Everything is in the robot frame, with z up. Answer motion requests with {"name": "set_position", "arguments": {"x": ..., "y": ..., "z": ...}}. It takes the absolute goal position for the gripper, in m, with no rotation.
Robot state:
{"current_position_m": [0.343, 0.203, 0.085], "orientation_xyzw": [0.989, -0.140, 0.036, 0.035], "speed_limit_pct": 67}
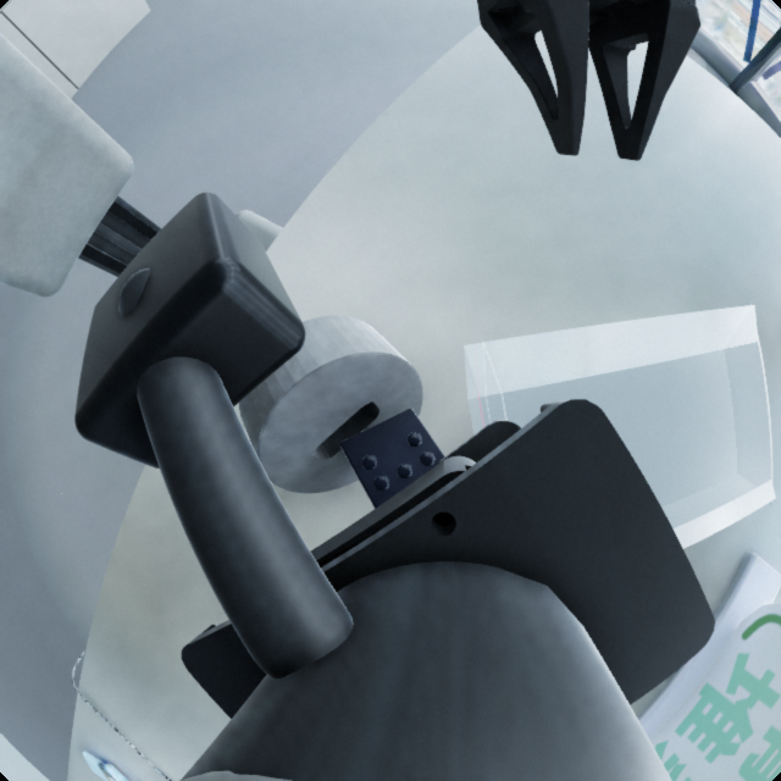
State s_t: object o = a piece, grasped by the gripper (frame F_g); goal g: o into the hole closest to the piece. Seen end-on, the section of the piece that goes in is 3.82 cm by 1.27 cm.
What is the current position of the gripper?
[0.343, 0.203, 0.085]
